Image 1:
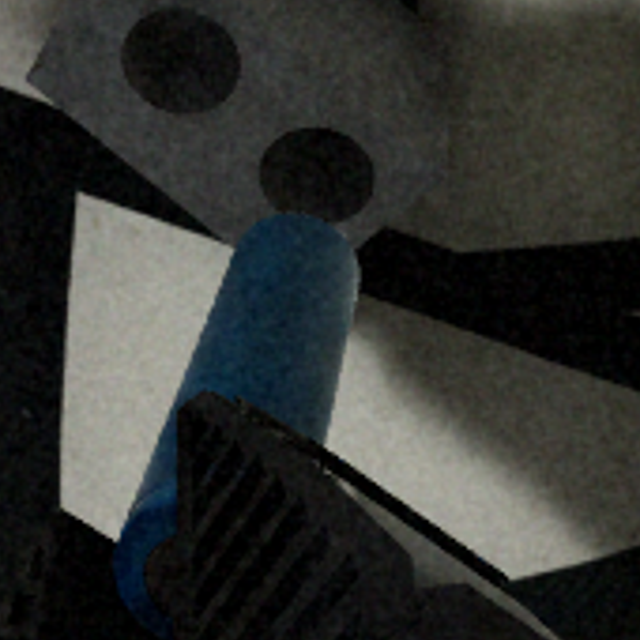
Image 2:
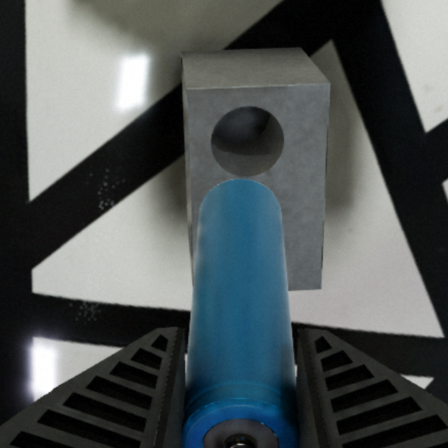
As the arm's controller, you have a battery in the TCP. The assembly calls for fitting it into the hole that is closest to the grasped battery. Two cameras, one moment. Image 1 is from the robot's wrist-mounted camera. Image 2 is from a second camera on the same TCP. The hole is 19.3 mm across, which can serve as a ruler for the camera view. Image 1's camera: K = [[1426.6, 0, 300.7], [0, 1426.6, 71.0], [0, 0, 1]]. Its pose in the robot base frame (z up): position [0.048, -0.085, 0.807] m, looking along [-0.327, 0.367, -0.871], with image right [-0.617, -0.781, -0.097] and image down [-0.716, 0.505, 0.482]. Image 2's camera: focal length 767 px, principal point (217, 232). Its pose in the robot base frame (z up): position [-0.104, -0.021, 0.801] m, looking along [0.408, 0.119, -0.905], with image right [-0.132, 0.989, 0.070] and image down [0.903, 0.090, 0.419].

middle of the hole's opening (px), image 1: (316, 177)
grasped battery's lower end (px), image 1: (295, 270)
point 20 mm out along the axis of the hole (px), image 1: (305, 248)
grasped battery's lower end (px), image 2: (240, 213)
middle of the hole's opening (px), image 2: (247, 142)
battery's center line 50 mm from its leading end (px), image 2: (240, 368)
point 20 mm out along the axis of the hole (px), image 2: (256, 168)
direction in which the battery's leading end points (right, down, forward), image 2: [0.02, -0.55, 0.84]
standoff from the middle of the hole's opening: 35.2 mm
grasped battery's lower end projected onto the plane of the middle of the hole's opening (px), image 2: (227, 160)
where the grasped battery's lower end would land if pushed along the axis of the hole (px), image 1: (317, 139)
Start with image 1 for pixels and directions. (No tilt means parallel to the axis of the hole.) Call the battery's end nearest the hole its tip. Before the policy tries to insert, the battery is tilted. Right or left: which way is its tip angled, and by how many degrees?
Right, 3 degrees
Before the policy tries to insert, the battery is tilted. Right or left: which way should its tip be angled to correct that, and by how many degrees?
Left, 3 degrees
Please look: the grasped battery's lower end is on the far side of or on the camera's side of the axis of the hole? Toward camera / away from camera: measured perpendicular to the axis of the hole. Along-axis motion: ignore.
camera's side
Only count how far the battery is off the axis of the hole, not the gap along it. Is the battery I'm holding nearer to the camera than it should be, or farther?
It's nearer than it should be.
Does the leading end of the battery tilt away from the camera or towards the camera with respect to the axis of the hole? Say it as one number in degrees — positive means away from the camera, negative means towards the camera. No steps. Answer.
9
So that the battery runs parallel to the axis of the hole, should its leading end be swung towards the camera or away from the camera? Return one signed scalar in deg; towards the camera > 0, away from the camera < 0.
9
